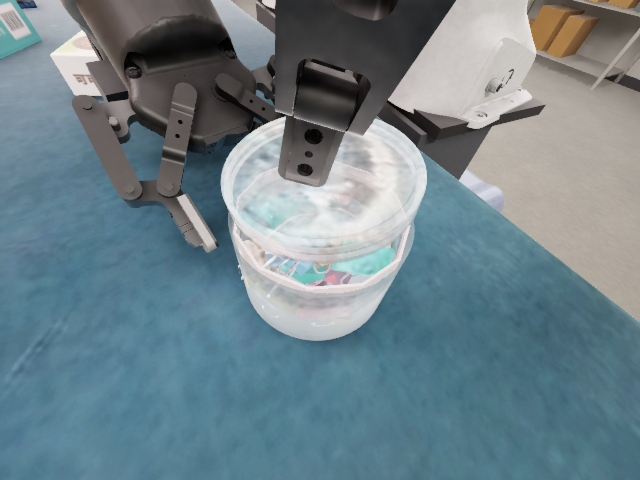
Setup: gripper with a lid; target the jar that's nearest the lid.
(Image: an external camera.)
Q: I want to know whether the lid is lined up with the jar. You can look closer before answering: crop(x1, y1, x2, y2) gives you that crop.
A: crop(100, 50, 450, 400)
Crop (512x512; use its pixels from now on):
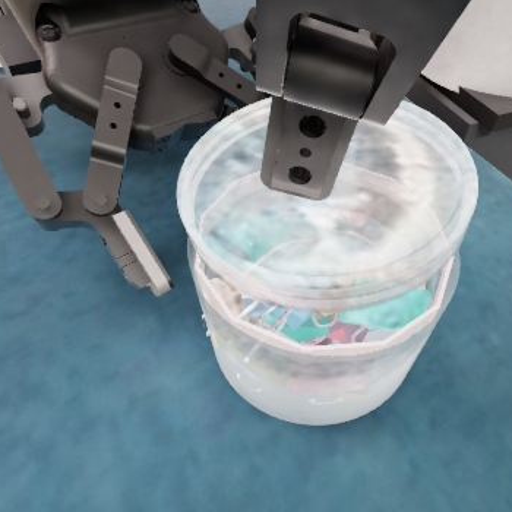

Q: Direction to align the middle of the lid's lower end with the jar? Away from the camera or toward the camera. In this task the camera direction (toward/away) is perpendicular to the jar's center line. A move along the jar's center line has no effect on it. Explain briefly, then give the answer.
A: Bottom at (326, 193), jar at (326, 236)
Gap along the axis ≈ 8.9 mm
Pushed straight on, it lands at (324, 211)
Its miss has a component of 24.6 px away from the camera
Scale that way ≈ 1.86 px/mm
Offset = 24.6 / 1.86 = 13.2 mm
So: toward

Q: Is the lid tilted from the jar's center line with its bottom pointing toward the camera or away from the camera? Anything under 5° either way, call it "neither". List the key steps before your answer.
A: Bottom at (326, 193)
10 mm back along its center line: (325, 172)
If it were straight, that would be at (328, 171)
The difference has a component of 1.0 px toward the camera
At about 1.77 px/mm, that's 1.0 / 1.77 = 0.6 mm
Its upper end leans asin(0.6 / 10) = 3° that way, so its bottom points away from the camera
So: neither

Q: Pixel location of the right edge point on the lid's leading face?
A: (467, 198)

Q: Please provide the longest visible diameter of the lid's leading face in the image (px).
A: 281 px

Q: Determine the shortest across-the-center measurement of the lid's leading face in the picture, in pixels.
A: 197 px

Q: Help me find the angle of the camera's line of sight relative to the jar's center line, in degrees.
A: 44°

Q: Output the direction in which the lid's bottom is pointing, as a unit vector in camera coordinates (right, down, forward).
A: [0.04, 0.58, 0.81]

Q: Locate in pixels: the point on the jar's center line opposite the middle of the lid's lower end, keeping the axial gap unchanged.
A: (328, 219)

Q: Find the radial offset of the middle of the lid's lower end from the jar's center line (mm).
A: 13.4 mm
